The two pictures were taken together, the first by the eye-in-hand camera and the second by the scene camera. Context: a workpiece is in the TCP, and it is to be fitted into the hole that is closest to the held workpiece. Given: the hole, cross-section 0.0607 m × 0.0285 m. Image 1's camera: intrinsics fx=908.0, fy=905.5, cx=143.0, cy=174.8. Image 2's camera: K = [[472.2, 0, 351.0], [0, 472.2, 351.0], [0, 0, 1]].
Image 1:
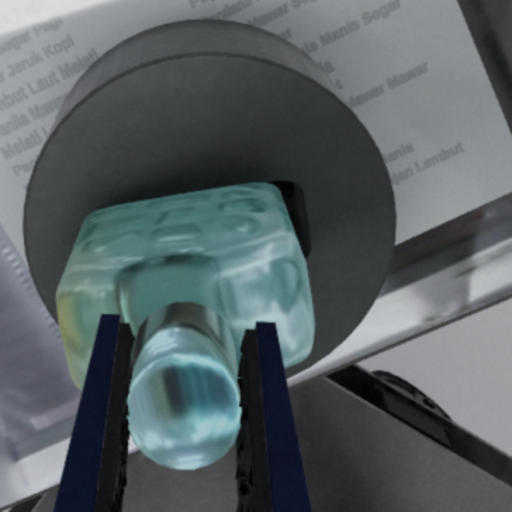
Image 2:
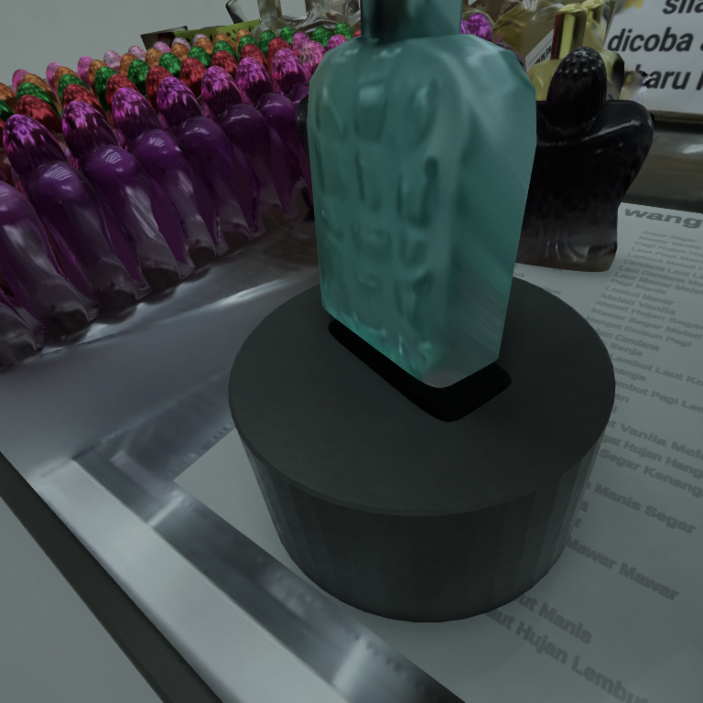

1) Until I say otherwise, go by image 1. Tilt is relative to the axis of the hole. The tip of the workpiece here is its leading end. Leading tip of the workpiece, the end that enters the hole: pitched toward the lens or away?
Away
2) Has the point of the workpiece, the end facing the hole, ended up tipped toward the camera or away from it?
Away from it
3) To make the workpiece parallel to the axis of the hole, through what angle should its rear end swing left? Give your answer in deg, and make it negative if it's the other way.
-1
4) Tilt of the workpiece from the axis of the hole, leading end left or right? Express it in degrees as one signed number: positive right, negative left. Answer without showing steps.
1
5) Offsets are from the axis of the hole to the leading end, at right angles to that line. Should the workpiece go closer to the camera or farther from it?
Farther
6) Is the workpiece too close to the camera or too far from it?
Too close
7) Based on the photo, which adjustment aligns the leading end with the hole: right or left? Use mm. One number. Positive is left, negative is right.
-7
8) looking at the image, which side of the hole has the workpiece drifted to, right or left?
left
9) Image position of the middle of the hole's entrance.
(208, 235)
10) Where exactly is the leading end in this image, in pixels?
(186, 236)
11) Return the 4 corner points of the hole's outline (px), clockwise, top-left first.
(100, 208), (302, 176), (313, 262), (118, 292)
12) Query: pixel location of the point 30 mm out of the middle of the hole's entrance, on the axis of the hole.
(211, 279)
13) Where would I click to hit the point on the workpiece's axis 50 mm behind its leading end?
(185, 300)
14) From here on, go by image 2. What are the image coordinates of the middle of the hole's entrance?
(410, 350)
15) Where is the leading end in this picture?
(401, 330)
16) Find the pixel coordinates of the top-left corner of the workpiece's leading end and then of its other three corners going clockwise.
(315, 307), (378, 283), (505, 359), (434, 398)
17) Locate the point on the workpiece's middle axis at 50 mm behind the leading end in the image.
(406, 165)
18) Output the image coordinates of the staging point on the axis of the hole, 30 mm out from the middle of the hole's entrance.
(406, 263)
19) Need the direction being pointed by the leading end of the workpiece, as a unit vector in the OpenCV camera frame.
[0.04, 0.81, 0.58]
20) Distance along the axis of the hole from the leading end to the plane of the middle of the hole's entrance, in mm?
3 mm
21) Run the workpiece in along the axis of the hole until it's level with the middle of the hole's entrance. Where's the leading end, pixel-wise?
(402, 338)
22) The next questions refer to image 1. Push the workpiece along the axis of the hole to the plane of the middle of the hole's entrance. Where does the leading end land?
(186, 232)
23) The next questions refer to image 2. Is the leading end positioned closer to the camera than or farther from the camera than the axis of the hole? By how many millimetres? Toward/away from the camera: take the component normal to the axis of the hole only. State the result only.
Farther, 6 mm
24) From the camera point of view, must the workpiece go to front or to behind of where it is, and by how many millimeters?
To front, 6 mm
